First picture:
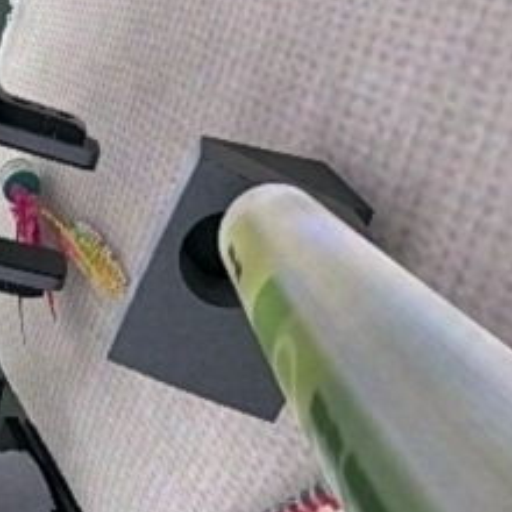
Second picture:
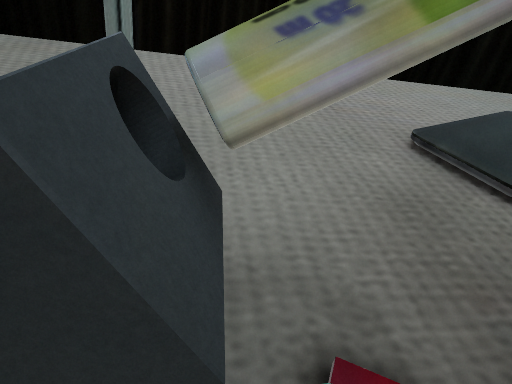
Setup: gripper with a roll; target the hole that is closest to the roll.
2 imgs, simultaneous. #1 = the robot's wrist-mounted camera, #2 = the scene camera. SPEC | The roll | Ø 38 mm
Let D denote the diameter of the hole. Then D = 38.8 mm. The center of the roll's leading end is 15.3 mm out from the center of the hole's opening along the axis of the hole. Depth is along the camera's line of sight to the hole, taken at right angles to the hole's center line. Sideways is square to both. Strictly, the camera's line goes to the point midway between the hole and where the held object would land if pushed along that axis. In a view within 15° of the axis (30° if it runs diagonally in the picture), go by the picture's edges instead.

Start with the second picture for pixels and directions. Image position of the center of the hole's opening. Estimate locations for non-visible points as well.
(152, 124)
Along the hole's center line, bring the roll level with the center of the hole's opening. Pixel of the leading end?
(170, 123)
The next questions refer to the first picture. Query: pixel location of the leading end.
(272, 236)
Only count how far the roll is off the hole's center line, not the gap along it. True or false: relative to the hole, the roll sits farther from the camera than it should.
False
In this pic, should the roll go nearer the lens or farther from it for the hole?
Farther
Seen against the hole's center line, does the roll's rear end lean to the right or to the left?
Right
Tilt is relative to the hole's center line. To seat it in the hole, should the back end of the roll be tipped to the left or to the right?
left
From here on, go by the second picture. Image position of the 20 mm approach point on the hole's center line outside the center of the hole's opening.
(208, 95)
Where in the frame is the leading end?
(207, 104)
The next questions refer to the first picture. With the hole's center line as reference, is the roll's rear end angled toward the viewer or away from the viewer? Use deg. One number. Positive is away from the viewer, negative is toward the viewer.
-2
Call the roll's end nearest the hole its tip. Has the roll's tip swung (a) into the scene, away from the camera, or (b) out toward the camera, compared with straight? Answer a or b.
a
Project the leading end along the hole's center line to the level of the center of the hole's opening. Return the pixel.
(268, 223)
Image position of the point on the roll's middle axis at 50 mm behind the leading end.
(309, 283)
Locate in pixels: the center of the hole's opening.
(230, 261)
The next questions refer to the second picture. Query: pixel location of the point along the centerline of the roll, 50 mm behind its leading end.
(333, 44)
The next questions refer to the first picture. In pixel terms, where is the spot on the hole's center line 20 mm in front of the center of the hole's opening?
(233, 281)
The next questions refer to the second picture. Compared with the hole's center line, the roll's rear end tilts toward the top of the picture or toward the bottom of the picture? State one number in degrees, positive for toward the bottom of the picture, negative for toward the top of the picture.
+2
